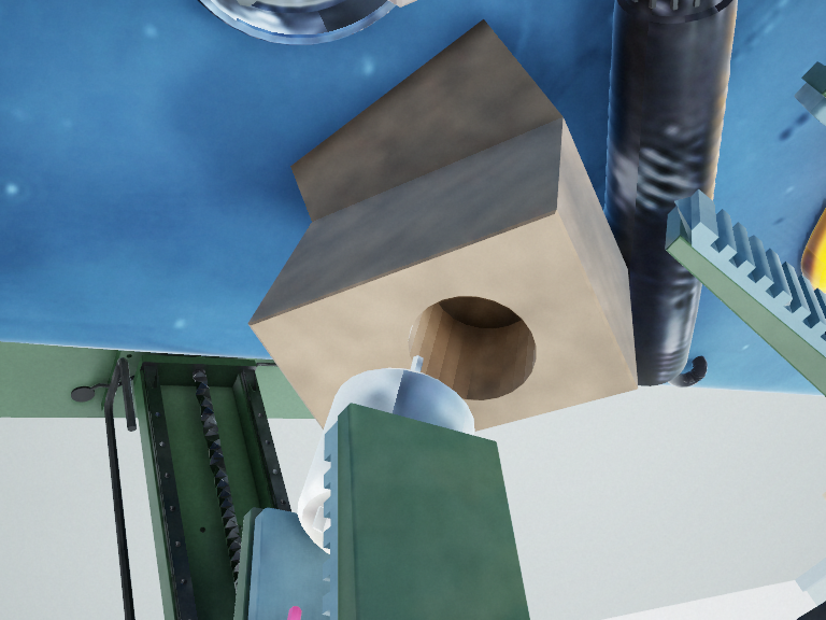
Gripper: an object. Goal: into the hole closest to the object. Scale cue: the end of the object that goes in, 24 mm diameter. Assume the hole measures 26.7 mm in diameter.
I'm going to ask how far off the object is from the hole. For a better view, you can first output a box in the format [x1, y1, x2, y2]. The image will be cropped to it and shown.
[280, 180, 700, 600]
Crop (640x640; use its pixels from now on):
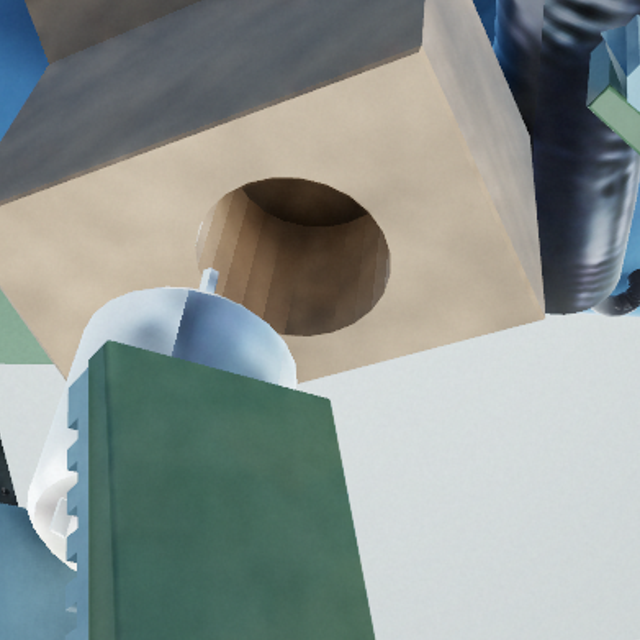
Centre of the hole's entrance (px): (291, 260)
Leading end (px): (211, 273)
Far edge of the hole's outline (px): (272, 332)
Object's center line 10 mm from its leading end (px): (195, 337)
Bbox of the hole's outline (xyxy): [195, 177, 390, 336]
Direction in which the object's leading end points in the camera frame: [0.18, -0.66, 0.73]
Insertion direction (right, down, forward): [0.18, -0.55, 0.82]
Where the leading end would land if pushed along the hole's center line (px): (236, 187)
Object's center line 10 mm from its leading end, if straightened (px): (195, 327)
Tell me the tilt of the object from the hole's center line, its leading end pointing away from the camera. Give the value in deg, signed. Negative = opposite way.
-8
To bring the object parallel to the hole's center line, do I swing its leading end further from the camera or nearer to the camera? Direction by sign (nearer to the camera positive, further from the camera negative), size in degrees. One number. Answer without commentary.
-8
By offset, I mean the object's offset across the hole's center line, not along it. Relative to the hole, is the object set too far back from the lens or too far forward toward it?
Too far forward toward the lens, 9.5 mm.
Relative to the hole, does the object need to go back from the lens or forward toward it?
Back from the lens, 9.5 mm.
